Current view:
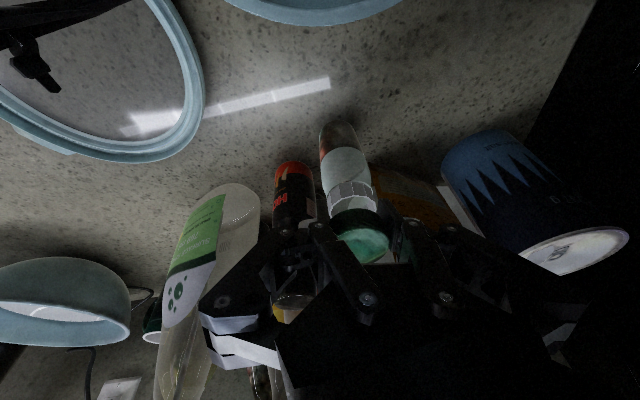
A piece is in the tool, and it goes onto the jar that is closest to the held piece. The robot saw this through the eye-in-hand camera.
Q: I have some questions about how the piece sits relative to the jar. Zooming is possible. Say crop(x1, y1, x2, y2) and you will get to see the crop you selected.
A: crop(290, 170, 390, 270)
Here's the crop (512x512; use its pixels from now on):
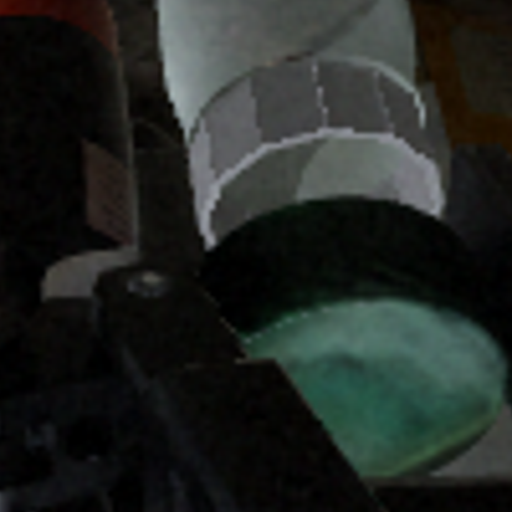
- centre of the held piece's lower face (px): (328, 305)
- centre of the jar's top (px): (321, 213)
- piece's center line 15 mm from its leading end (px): (347, 393)
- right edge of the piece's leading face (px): (482, 275)
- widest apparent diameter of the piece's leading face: 303 px
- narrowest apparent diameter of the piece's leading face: 204 px
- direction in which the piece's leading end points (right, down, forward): [-0.05, -0.65, 0.76]
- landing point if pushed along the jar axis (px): (308, 209)

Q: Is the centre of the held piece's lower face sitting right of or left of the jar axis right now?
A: left

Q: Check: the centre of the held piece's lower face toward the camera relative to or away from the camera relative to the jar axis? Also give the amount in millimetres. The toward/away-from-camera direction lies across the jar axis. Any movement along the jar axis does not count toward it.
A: toward, 2 mm

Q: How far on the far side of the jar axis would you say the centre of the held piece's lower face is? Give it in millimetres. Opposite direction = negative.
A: -2

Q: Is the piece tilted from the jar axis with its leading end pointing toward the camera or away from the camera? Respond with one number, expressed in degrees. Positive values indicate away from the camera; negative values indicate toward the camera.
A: +7

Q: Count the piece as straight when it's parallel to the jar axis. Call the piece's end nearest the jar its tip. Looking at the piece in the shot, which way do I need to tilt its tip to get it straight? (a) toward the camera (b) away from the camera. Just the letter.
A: a
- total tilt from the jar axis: 7°
